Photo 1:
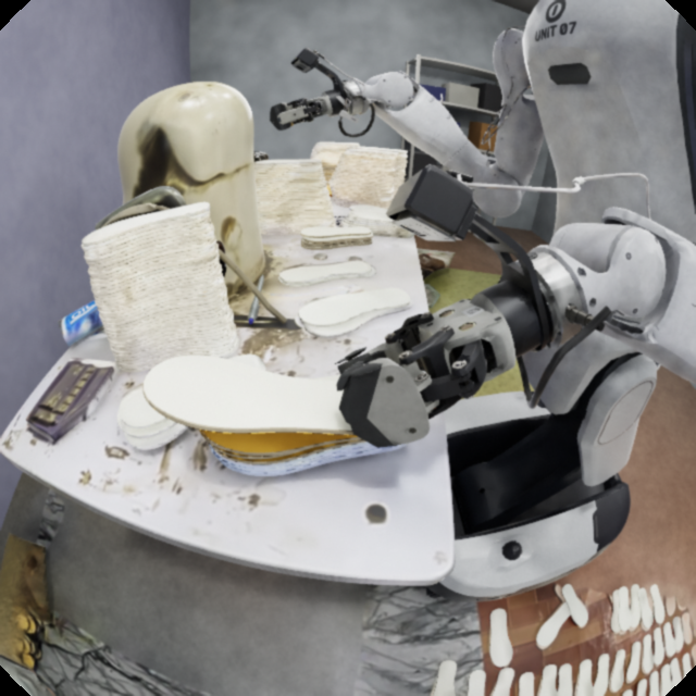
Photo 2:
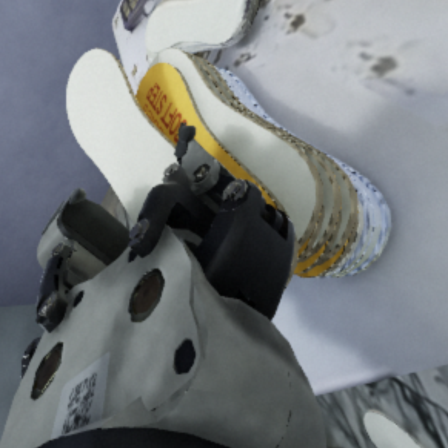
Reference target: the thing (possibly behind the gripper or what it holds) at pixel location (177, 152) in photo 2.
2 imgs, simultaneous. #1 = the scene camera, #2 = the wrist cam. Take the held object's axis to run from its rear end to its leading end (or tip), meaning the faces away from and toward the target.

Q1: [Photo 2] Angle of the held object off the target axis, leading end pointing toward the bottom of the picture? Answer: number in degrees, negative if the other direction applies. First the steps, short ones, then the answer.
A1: Leading end at (118, 136)
10 mm back along its center line: (107, 134)
If it were straight, that would be at (105, 133)
The difference has a component of 0.2 px toward the bottom of the picture
At about 1.41 px/mm, that's 0.2 / 1.41 = 0.1 mm
Its rear end leans asin(0.1 / 10) = 1° that way, so its leading end points toward the top of the picture
Final answer: -1
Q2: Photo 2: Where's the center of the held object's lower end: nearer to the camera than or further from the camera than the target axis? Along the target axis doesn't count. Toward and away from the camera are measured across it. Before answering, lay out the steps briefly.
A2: Photo 2: leading end at (118, 136), target at (177, 152)
Photo 1: leading end at (273, 403), target at (314, 414)
Let g be the gap along the axis, d the offset away from photo 2's camera, and s the offset downward in photo 2
s ≈ -4.1 mm
In photo 2 it looks 43.9 mm out along the axis: 0.82 g + 0.57 d + 0.01 s = 43.9
In photo 1 it looks -28.1 mm across the axis (right is positive): -0.85 d + 0.53 s = -28.1
Solving: g = 32.4 mm, d = 30.5 mm
Final answer: Further
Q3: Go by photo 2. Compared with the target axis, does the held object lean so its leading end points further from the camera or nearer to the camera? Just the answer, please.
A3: Further
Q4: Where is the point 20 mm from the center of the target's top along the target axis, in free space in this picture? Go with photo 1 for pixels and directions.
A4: (312, 398)
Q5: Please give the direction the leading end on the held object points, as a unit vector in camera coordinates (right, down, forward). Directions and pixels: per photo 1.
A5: [-0.24, 0.84, 0.49]
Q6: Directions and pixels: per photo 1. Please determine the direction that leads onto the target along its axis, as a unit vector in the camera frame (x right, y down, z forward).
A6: [-0.02, 0.76, 0.64]
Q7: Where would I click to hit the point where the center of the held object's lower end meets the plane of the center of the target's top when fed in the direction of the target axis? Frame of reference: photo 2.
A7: (156, 142)
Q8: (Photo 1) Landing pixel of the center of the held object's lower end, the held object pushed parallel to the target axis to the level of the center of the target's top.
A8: (279, 430)
